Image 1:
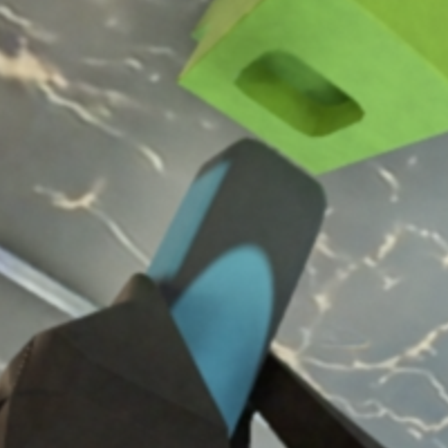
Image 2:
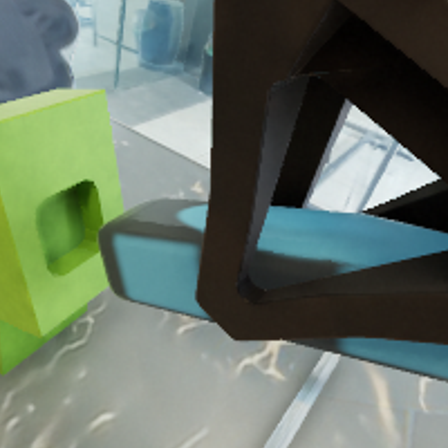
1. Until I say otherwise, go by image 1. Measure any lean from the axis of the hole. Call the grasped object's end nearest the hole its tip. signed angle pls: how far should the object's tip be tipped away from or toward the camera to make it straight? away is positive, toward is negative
-5.3°
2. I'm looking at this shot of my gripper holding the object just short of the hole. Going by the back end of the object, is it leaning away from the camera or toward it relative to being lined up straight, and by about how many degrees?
Toward the camera, 5.3°
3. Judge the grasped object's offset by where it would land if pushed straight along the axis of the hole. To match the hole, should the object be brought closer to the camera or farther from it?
Closer
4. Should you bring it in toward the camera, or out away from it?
In toward the camera
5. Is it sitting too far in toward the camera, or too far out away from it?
Too far out away from it
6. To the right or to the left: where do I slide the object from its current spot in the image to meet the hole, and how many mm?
To the left, 1.9 mm
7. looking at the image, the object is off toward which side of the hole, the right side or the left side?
the right side
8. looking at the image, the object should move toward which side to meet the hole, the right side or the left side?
the left side
